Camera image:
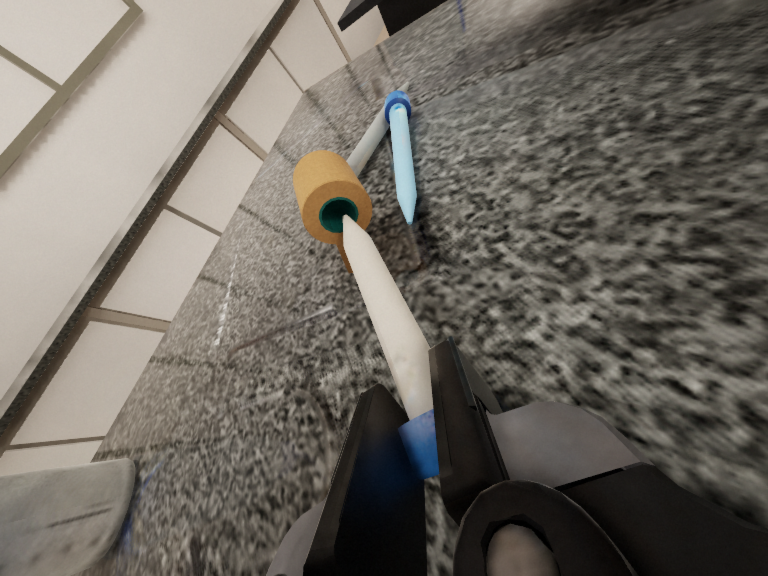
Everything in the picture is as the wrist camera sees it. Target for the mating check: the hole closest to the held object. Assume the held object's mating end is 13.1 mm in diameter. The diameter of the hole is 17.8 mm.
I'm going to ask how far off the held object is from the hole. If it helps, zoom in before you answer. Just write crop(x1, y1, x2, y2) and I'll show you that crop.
crop(270, 170, 390, 290)
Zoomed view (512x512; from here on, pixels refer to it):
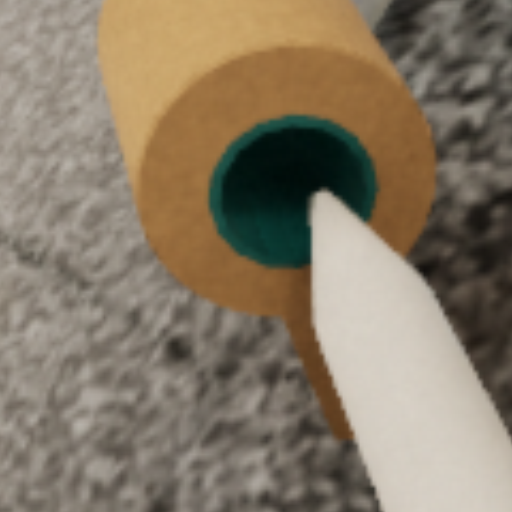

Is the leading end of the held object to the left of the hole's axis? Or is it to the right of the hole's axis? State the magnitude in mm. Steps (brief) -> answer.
Leading end at (322, 201), hole at (295, 196)
Gap along the axis ≈ 2.9 mm
Pushed straight in, it lands at (316, 188)
Its miss has a component of 22.4 px to the right
Scale that way ≈ 8.19 px/mm
Offset = 22.4 / 8.19 = 2.7 mm
Answer: 2.7 mm right

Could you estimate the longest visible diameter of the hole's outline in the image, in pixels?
148

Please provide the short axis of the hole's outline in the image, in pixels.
130

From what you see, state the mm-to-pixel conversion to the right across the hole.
8.2

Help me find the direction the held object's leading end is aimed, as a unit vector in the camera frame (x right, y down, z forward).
[-0.35, -0.74, 0.57]

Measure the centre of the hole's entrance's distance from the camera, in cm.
12.4 cm

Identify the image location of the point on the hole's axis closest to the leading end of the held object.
(301, 209)

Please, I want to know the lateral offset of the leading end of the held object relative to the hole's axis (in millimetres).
2.7
